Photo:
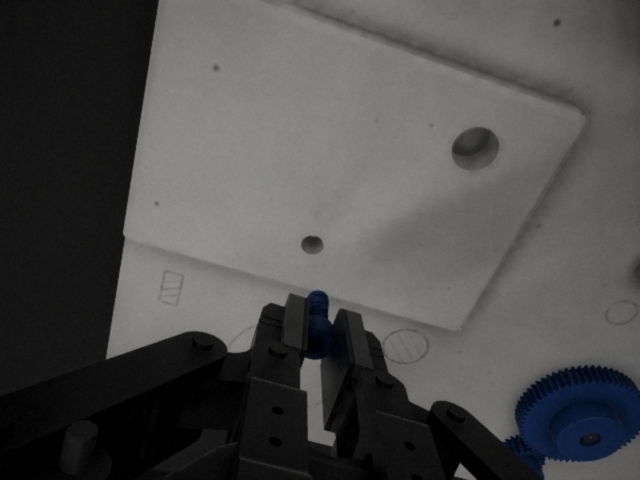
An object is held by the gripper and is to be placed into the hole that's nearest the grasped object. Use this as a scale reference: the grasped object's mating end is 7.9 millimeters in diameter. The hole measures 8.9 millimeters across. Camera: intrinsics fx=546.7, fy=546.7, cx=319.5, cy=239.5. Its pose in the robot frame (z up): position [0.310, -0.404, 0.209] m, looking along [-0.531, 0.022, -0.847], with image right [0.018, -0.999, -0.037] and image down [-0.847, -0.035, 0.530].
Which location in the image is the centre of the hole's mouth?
(312, 245)
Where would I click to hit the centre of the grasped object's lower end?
(318, 299)
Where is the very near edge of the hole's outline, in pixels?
(313, 235)
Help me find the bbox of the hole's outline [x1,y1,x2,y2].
[301, 235, 323, 254]
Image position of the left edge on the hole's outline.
(301, 244)
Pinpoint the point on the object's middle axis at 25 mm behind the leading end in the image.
(314, 339)
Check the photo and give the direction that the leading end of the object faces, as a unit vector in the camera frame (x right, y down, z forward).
[0.04, -0.41, 0.91]
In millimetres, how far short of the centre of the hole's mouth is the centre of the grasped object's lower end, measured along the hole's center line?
31 mm
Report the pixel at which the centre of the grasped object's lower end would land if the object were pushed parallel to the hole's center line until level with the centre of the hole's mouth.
(321, 252)
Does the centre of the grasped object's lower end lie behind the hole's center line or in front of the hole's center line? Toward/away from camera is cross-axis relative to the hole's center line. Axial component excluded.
behind
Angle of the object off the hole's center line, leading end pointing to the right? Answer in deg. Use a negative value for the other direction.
1
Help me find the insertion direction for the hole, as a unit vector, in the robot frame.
[0.00, 0.00, -1.00]
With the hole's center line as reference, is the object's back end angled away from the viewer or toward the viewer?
toward
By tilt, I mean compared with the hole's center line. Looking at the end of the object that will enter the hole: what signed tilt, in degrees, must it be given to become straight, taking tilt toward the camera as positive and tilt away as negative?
8°
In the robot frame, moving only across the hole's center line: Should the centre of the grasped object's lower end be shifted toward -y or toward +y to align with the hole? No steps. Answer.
+y
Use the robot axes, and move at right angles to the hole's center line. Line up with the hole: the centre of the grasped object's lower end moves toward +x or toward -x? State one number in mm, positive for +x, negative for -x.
4
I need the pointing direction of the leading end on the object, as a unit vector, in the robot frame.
[-0.14, 0.00, -0.99]
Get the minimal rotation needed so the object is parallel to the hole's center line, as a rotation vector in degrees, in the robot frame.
[0, -8, 0]
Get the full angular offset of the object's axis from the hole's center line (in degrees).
8°
